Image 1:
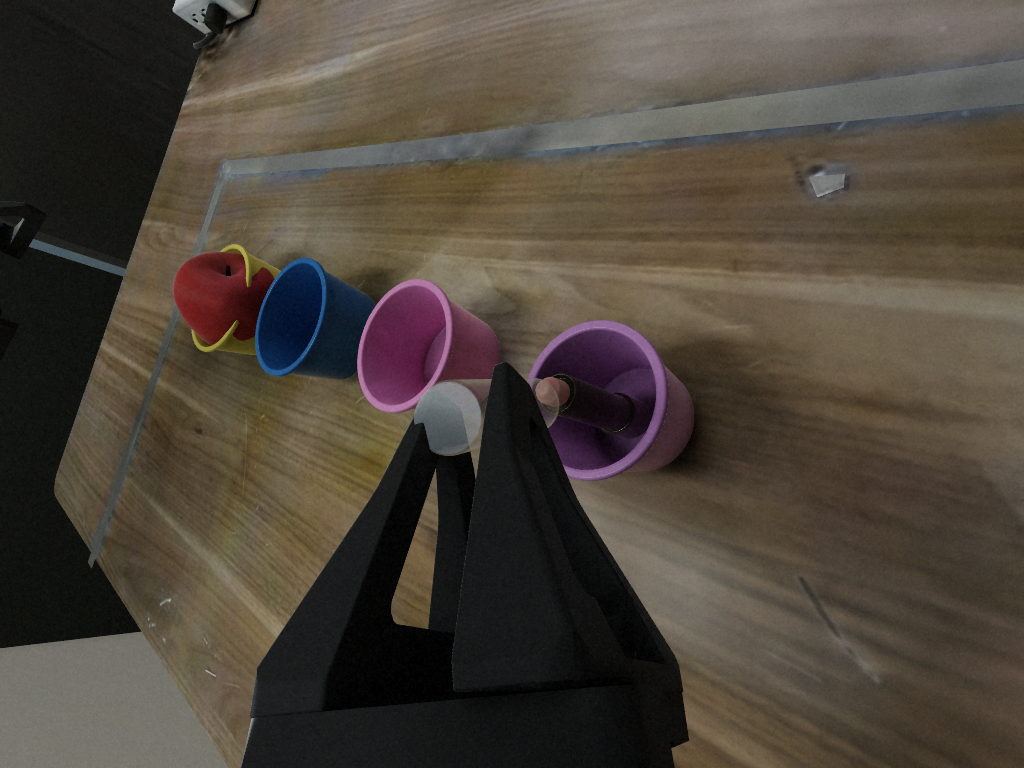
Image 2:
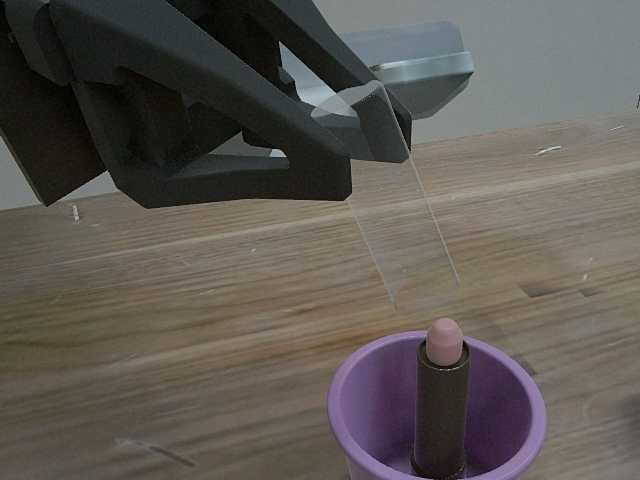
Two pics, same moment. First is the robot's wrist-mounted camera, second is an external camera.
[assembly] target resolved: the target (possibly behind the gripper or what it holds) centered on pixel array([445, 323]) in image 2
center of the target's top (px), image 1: (541, 388)
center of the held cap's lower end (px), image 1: (531, 406)
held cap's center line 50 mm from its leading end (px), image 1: (466, 414)
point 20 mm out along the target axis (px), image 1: (507, 375)
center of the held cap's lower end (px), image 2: (426, 291)
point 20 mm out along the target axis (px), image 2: (448, 263)
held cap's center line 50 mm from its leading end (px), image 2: (358, 133)
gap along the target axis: 6.6 mm
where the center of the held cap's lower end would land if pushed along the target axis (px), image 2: (425, 310)
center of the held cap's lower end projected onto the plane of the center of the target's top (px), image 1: (542, 409)

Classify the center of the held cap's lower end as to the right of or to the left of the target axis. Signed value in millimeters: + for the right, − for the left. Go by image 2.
-5.6

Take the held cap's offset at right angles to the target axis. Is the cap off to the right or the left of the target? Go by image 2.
It's off to the left.

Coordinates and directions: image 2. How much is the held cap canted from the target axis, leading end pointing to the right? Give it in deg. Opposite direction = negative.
20

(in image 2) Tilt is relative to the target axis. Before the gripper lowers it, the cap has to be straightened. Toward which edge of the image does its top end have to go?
Right

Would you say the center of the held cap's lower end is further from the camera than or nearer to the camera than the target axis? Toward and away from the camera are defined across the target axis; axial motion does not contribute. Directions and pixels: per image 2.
further

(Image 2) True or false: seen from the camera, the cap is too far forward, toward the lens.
False

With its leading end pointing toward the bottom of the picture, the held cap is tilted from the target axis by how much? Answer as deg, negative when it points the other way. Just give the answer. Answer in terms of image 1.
-8
